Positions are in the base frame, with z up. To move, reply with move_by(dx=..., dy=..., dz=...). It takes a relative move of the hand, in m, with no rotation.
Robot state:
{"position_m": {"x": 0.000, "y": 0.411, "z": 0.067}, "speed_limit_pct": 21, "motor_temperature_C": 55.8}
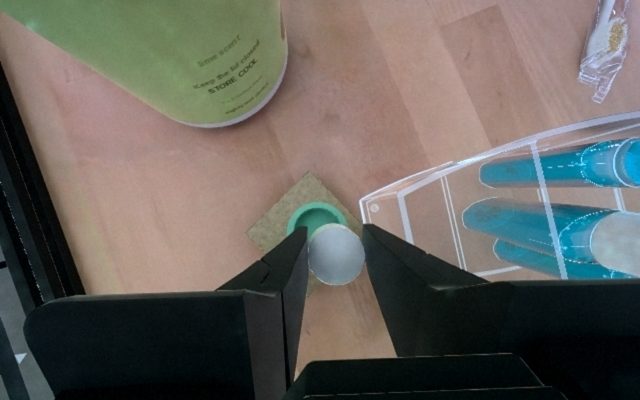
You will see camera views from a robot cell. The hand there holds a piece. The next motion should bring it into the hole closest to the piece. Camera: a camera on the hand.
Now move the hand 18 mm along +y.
move_by(dx=0.000, dy=0.018, dz=0.000)

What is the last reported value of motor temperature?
55.8 C
